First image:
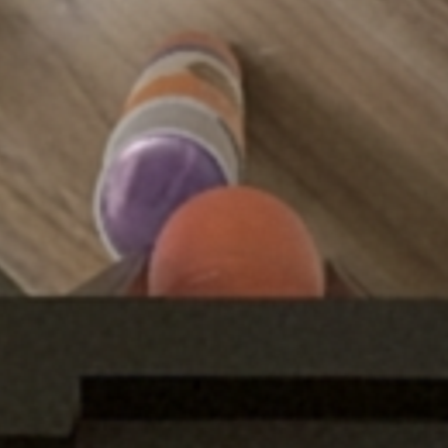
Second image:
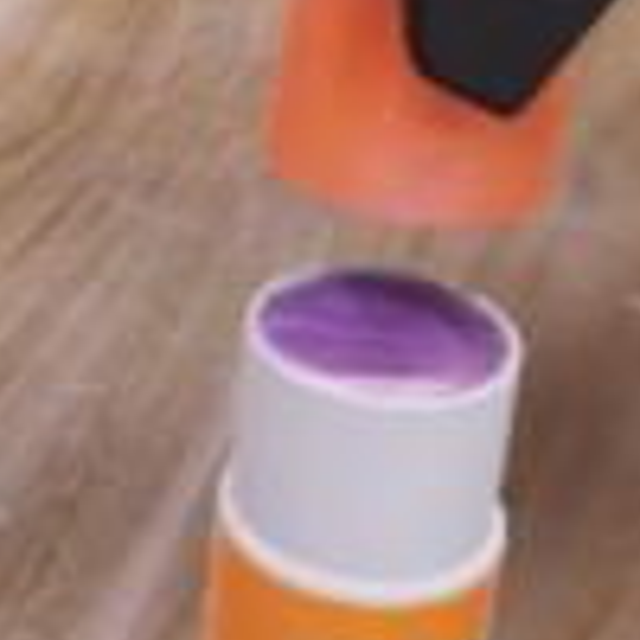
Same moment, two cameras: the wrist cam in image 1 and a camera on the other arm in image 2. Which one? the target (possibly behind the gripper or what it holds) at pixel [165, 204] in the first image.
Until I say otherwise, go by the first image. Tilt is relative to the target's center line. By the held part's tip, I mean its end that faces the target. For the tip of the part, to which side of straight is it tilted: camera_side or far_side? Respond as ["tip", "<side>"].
["tip", "camera_side"]

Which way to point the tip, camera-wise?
Away from the camera.

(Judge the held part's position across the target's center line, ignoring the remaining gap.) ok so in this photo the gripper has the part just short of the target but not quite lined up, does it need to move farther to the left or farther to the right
farther to the left

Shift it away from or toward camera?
Toward

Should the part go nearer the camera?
Yes
